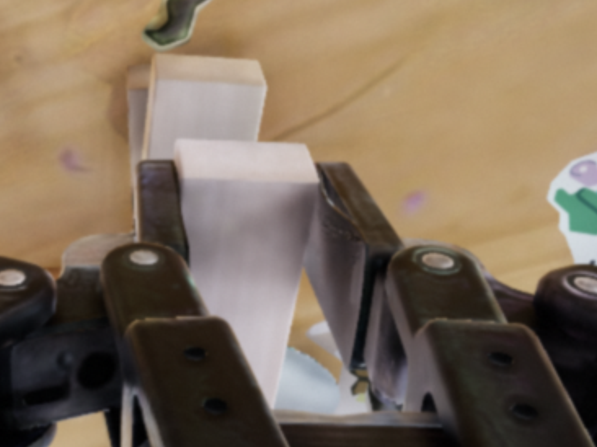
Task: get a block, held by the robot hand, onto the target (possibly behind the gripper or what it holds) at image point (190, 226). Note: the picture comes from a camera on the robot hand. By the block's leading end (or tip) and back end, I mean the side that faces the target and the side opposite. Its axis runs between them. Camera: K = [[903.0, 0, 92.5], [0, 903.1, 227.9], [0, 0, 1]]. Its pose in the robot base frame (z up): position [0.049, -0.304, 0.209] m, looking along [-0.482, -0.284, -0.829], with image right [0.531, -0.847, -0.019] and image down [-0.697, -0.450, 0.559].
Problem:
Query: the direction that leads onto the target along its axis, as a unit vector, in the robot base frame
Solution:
[0.00, 0.00, -1.00]

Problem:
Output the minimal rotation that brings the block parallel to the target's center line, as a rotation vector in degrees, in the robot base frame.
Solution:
[-1, 0, 0]

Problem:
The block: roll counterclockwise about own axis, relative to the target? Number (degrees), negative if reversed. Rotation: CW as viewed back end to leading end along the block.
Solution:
+1

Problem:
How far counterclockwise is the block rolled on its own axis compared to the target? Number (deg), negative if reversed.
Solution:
+1

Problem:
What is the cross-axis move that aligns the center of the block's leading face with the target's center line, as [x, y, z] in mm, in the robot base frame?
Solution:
[-4.2, 1.4, 0.0]

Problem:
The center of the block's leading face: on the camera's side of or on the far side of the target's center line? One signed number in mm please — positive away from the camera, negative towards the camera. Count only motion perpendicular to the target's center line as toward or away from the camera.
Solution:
-2.2

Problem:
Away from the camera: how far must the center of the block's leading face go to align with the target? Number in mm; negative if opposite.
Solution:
+2.2

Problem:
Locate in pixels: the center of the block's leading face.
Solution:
[217, 298]

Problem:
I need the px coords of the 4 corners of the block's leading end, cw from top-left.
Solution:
[175, 137], [306, 142], [251, 427], [146, 424]

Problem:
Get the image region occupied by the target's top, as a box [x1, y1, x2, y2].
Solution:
[124, 77, 269, 349]

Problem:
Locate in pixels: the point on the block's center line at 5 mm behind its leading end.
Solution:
[220, 314]

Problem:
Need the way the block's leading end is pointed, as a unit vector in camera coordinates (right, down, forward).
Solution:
[0.01, -0.56, 0.83]

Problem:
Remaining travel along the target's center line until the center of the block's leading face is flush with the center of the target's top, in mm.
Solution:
31.2 mm

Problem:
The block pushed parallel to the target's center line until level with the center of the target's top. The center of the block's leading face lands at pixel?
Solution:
[204, 217]
